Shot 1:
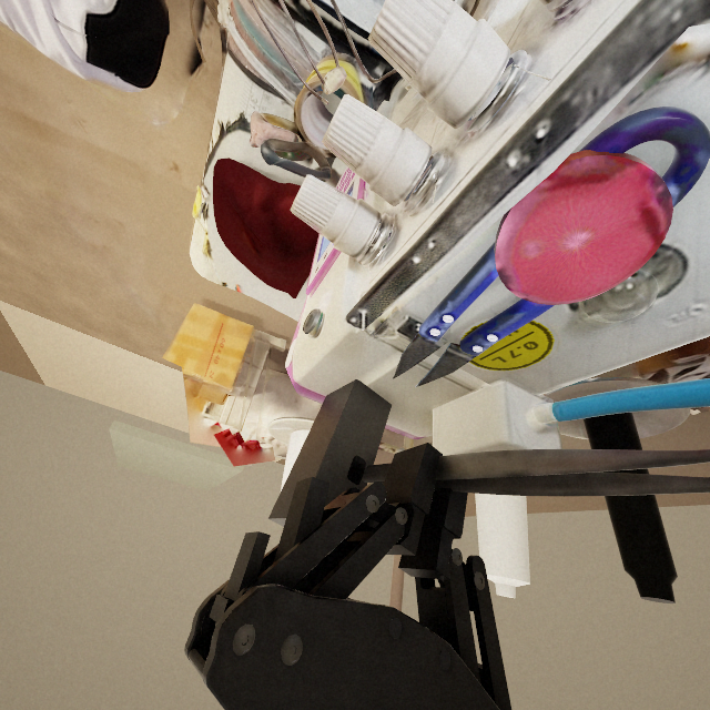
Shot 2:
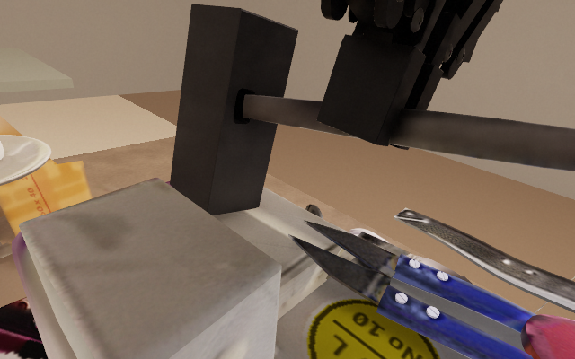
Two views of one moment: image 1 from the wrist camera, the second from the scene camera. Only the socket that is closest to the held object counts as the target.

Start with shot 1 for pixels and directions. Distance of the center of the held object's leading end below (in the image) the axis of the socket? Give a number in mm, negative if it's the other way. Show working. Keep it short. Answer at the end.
Leading end at (366, 473), socket at (357, 469)
Gap along the axis ≈ 4.7 mm
Pushed straight in, it lands at (360, 474)
Its miss has a component of 5.7 px toward the bottom of the picture
Scale that way ≈ 2.19 px/mm
Offset = 5.7 / 2.19 = 2.6 mm
Answer: 2.6

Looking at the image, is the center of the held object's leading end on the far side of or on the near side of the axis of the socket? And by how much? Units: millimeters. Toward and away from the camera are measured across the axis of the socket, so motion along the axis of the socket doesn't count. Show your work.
Shot 1: leading end at (366, 473), socket at (357, 469)
Shot 2: leading end at (246, 106), socket at (244, 106)
Let g be the gap along the axis, d the offset away from shot 1's camera, and s the offset downward in shot 1
s ≈ 2.6 mm
In shot 1 it looks 4.0 mm out along the axis: 0.59 g + 0.81 d - 0.01 s = 4.0
In shot 2 it looks 0.5 mm out along the axis: 0.62 g - 0.52 d - 0.59 s = 0.5
Solving: g = 4.6 mm, d = 1.6 mm
Answer: Far side, 1.6 mm

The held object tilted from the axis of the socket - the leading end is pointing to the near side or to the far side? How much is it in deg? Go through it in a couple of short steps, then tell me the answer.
If it were straight, the held object would be seen about 37° from end-on
It's seen about 28° from end-on
Its tail end leans 37 - 28 = 9° to the near side, so its leading end points to the far side
Answer: Far side, 9°

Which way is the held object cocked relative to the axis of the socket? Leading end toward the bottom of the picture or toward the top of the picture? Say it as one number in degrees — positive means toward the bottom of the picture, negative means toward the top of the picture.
-4

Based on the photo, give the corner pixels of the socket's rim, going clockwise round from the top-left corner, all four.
(354, 453), (367, 461), (359, 486), (346, 478)

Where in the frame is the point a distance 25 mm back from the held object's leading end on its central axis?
(395, 473)

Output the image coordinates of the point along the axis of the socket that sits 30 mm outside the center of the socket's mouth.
(398, 461)

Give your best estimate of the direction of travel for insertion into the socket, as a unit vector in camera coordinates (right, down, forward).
[-0.57, 0.37, 0.73]

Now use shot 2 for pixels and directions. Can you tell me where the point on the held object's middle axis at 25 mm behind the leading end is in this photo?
(301, 113)

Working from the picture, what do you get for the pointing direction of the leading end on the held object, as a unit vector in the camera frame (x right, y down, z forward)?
[-0.75, -0.23, 0.62]

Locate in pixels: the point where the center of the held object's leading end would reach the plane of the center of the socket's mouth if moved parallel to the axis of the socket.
(238, 103)

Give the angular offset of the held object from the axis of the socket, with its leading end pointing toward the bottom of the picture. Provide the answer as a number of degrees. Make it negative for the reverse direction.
10

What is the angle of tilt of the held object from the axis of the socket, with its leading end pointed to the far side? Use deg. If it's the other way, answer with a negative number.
-3

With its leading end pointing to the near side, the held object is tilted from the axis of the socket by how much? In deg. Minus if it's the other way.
3
